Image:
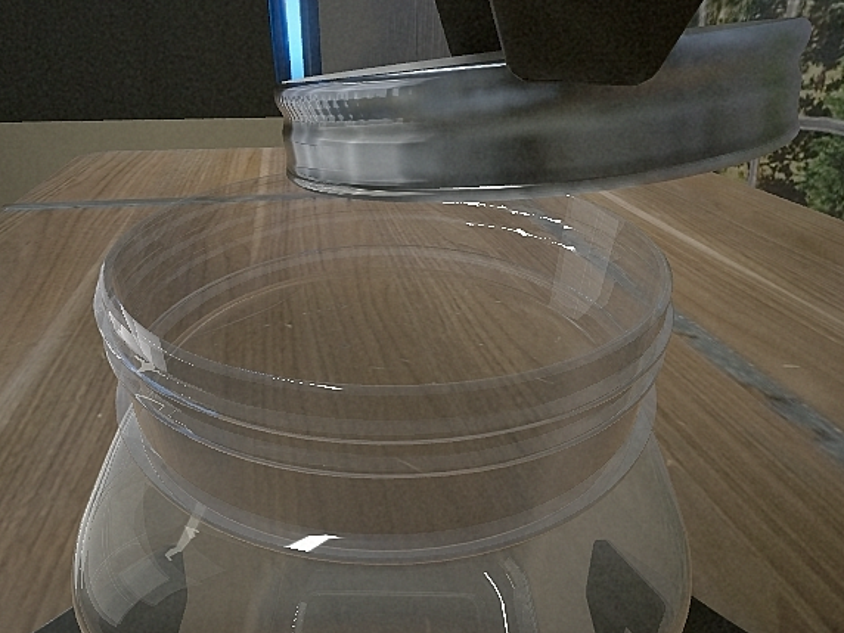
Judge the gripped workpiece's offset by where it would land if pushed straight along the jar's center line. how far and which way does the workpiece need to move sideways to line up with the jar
20.1 mm left

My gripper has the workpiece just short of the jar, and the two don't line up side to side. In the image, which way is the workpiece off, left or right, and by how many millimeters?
Right, 20.1 mm

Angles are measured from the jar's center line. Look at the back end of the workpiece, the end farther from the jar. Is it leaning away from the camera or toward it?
Away

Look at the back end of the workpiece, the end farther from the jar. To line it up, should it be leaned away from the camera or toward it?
Toward it

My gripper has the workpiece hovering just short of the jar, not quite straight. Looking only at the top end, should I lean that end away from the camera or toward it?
Toward the camera.

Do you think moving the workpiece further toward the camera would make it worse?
No

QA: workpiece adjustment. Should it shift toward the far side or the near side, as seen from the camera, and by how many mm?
Near side, 29.2 mm

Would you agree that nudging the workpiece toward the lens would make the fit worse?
No

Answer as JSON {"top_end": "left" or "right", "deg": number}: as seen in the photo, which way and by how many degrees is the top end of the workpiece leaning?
{"top_end": "left", "deg": 8.2}
